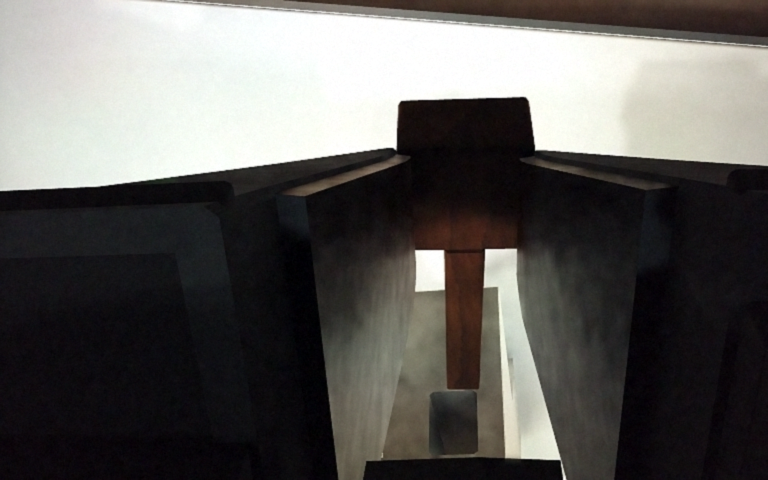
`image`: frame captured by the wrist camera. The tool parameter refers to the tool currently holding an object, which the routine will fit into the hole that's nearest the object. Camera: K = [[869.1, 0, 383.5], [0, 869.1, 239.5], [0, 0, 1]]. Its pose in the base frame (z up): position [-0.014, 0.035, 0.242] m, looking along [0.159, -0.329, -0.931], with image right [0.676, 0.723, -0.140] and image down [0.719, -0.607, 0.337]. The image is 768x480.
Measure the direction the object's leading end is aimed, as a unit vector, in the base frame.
[0.65, -0.61, -0.45]

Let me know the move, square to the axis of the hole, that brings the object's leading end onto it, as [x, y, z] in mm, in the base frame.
[-3.3, -2.7, -1.6]

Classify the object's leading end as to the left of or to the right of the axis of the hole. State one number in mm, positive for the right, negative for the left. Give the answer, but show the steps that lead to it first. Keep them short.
Leading end at x=462, y=378, hole at x=453, y=422
Gap along the axis ≈ 21.8 mm
Pushed straight in, it lands at x=473, y=430
Its miss has a component of 17.8 px to the right
Scale that way ≈ 4.91 px/mm
Offset = 17.8 / 4.91 = 3.6 mm
Final answer: 3.6

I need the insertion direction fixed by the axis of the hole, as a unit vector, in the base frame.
[0.67, -0.50, -0.54]

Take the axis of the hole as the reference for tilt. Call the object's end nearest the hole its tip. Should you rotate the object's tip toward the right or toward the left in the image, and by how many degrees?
Toward the right, 7°

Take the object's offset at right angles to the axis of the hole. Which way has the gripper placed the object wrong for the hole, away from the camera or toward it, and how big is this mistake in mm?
Toward the camera, 2.7 mm.

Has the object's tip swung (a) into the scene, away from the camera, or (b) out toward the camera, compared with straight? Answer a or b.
b

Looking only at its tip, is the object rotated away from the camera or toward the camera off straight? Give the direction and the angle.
Toward the camera, 5°

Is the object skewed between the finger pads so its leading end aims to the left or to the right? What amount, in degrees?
0°

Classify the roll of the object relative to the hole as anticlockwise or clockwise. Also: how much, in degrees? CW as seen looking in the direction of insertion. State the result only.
anticlockwise, 1°
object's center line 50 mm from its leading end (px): x=463, y=176
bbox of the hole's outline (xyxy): [428, 390, 478, 455]
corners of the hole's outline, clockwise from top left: x=429, y=392, x=476, y=390, x=478, y=453, x=428, y=455
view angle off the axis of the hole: 26°
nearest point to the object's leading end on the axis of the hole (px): x=440, y=369
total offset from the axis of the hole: 4.5 mm
